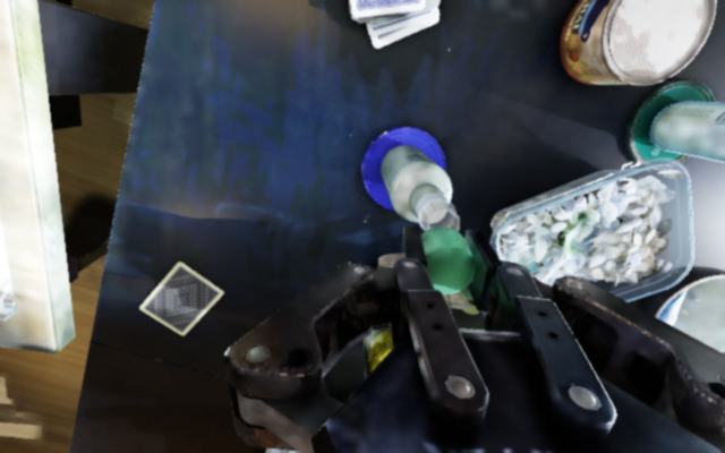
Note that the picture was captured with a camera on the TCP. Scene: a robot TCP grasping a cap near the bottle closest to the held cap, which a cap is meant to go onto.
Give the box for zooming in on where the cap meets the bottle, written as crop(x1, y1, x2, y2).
crop(380, 180, 500, 300)
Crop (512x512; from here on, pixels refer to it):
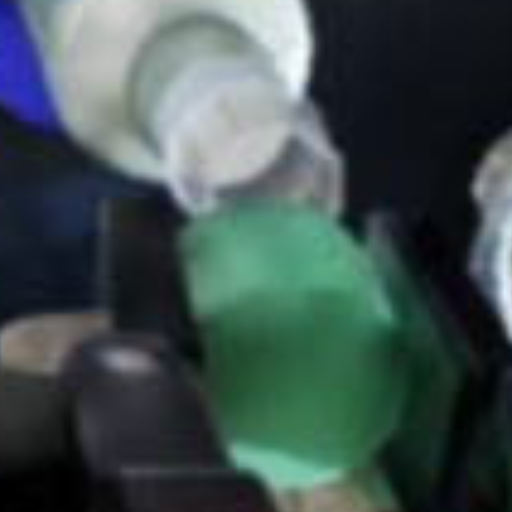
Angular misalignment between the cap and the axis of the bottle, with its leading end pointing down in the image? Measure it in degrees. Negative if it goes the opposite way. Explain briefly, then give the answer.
Leading end at [257, 295]
20 mm back along its center line: [286, 387]
If it were straight, that would be at [306, 381]
The difference has a component of 6.1 px down in the image
At about 8.6 px/mm, that's 6.1 / 8.6 = 0.7 mm
Its rear end leans asin(0.7 / 20) = 2° that way, so its leading end points up in the image
Answer: -2
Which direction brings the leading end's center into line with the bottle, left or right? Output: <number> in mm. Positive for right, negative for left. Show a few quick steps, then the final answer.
Leading end at [257, 295], bottle at [272, 192]
Gap along the axis ≈ 36.1 mm
Pushed straight on, it lands at [192, 181]
Its miss has a component of 81.0 px left
Scale that way ≈ 7.15 px/mm
Offset = 81.0 / 7.15 = 11.3 mm
Answer: 11.3
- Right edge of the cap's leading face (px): [368, 299]
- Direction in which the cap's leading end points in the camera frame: [0.06, -0.41, 0.91]
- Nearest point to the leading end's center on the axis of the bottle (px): [353, 308]
